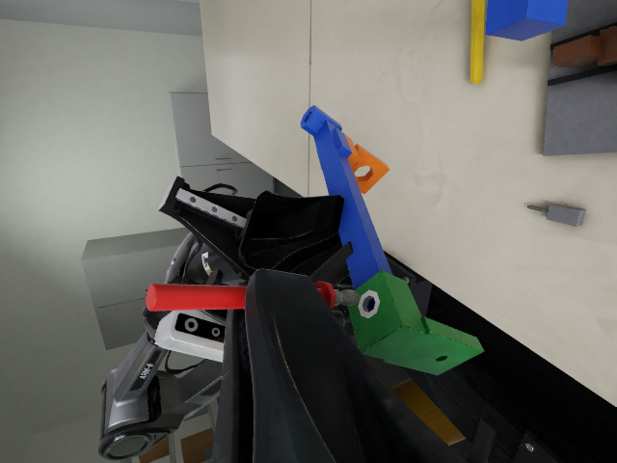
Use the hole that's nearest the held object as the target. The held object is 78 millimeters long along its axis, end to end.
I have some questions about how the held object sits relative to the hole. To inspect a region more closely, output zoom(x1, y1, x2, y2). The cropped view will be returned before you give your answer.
zoom(300, 250, 400, 350)
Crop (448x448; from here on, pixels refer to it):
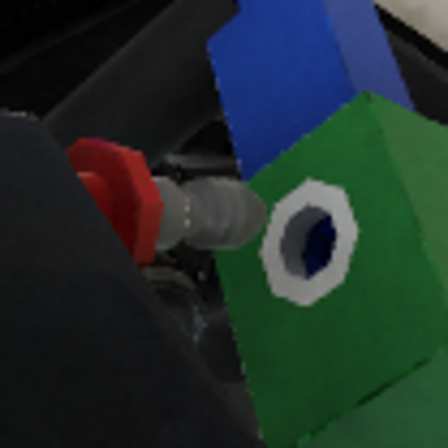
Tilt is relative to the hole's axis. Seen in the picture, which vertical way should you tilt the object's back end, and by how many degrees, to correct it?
Up, 13°
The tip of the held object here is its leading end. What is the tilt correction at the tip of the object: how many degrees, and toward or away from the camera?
11° toward the camera
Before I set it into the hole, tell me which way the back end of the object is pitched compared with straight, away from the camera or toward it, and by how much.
Toward the camera by 11°
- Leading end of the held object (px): [254, 214]
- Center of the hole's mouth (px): [308, 242]
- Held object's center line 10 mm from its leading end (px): [180, 213]
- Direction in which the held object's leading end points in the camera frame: [0.72, 0.14, 0.68]
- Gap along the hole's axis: 7 mm
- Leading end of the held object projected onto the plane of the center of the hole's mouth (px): [309, 235]
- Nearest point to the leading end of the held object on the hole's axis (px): [253, 221]
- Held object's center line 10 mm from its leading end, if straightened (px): [173, 183]
